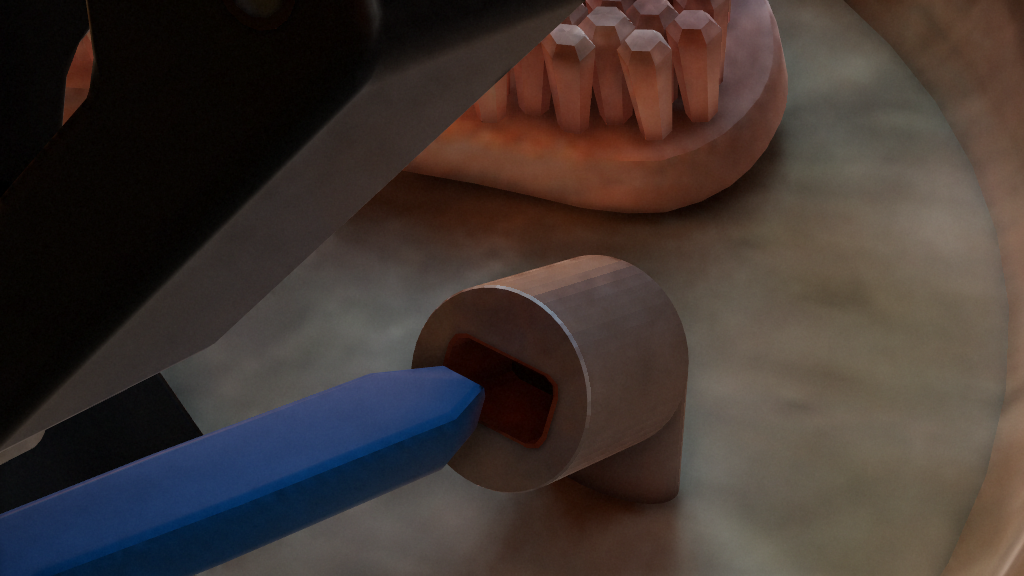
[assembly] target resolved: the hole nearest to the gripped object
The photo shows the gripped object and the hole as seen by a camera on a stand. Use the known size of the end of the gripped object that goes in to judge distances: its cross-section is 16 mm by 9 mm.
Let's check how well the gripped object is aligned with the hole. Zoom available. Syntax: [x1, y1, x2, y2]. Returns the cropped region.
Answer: [200, 86, 690, 576]
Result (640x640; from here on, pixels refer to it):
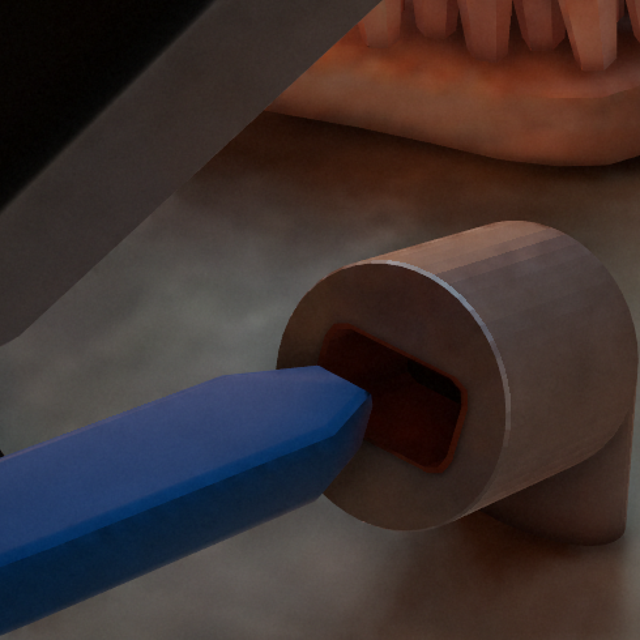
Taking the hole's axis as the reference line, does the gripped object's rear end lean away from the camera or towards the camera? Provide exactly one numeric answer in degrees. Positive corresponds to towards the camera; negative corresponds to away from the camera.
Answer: 0
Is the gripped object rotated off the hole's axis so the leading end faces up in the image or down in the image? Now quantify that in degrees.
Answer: Up, 1 degree
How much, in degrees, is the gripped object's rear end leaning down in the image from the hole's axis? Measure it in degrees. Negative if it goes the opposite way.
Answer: 1
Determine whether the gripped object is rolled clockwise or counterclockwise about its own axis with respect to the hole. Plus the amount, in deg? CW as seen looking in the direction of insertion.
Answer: Clockwise, 1 degree
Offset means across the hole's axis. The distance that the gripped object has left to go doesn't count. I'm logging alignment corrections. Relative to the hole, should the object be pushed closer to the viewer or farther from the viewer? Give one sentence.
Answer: It should be pushed closer to the viewer.
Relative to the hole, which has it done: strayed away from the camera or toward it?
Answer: away
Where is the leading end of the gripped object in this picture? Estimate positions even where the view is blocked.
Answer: (337, 410)
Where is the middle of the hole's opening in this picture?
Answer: (387, 397)
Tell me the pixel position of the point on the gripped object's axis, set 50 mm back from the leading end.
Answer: (42, 528)
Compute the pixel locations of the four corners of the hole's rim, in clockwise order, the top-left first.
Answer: (335, 320), (467, 387), (441, 475), (311, 407)
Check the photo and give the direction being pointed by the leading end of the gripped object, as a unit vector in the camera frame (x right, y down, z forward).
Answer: [0.53, -0.18, 0.83]
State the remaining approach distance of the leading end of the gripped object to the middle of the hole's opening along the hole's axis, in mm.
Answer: 2.6 mm
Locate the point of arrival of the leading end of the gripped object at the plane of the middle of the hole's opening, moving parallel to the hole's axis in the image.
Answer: (350, 405)
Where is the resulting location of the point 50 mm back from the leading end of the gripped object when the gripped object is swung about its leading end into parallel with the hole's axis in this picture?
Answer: (41, 518)
